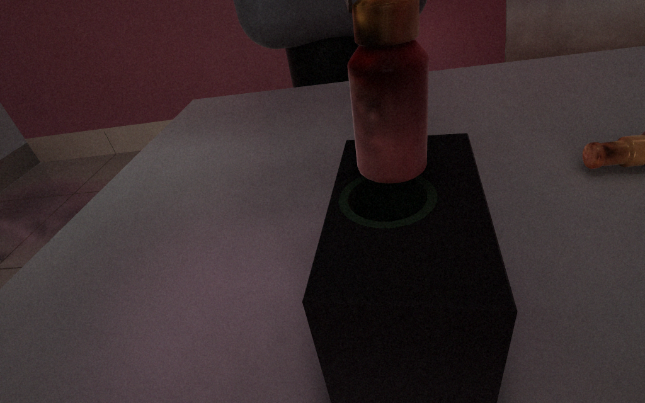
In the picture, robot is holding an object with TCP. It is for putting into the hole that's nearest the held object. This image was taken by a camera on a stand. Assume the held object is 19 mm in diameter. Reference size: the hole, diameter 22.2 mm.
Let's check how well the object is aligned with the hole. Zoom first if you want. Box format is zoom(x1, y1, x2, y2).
zoom(220, 0, 600, 380)
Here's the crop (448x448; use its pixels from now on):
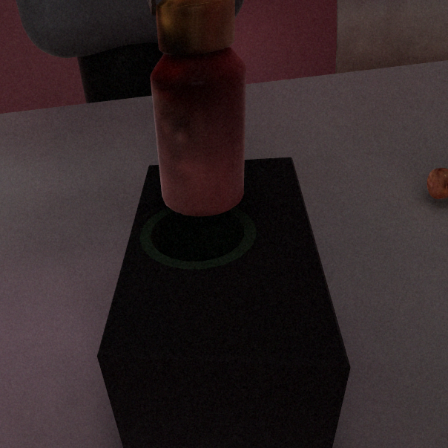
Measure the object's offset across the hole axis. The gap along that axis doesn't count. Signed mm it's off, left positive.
-1.9 mm
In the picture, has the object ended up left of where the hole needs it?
No
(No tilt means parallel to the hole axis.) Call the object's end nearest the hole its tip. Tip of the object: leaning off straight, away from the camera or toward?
Toward
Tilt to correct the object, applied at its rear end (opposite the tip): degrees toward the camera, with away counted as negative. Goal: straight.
2°
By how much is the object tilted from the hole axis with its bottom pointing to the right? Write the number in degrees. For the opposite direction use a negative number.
-1
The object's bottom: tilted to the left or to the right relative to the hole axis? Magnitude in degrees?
left, 1°
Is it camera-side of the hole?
No.
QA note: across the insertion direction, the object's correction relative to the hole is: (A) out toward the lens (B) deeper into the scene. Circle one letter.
A
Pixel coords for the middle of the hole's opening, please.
[196, 231]
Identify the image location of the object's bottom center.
[202, 199]
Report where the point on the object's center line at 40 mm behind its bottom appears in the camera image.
[195, 15]
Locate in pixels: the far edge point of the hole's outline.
[195, 206]
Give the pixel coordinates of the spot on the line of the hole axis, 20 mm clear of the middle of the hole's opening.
[191, 155]
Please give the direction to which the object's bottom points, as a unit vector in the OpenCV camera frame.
[0.14, 0.82, 0.55]
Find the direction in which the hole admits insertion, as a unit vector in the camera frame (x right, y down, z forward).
[0.15, 0.80, 0.58]
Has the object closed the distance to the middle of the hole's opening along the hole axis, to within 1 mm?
no
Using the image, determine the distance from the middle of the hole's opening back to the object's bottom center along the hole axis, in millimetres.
6.2 mm
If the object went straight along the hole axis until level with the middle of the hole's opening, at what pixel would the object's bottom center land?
[203, 221]
